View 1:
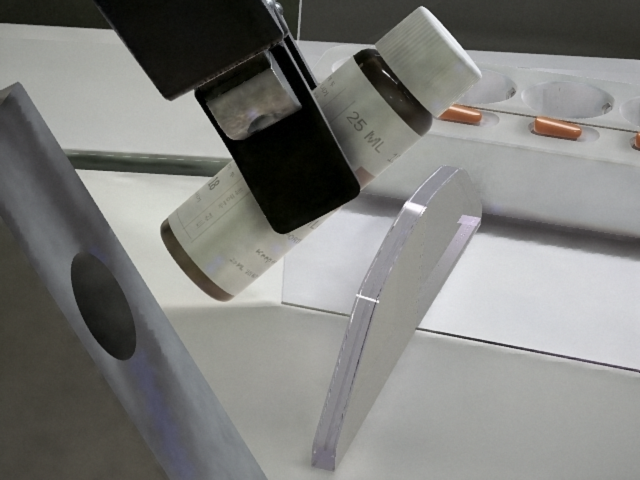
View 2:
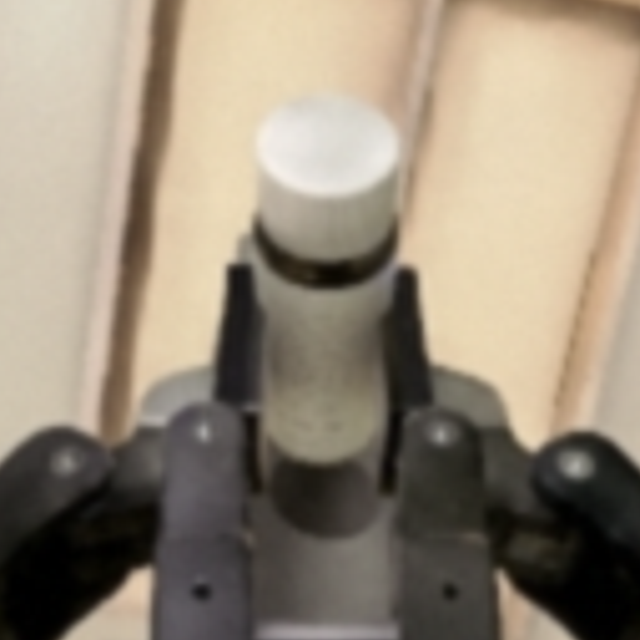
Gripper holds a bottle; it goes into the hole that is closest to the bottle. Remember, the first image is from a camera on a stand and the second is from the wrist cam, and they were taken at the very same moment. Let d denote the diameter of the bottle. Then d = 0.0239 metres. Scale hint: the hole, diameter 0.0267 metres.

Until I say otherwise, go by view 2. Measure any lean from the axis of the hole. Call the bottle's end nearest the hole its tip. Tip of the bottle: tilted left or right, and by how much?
Right by 8°
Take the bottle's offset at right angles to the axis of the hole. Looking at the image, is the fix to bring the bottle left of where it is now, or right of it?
The fix is to bring it right.
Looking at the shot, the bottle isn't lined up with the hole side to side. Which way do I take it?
Right
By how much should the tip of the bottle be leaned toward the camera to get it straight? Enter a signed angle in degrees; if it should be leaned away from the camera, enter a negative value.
15°
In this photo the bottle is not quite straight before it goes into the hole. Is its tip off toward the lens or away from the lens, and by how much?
Away from the lens, 15°
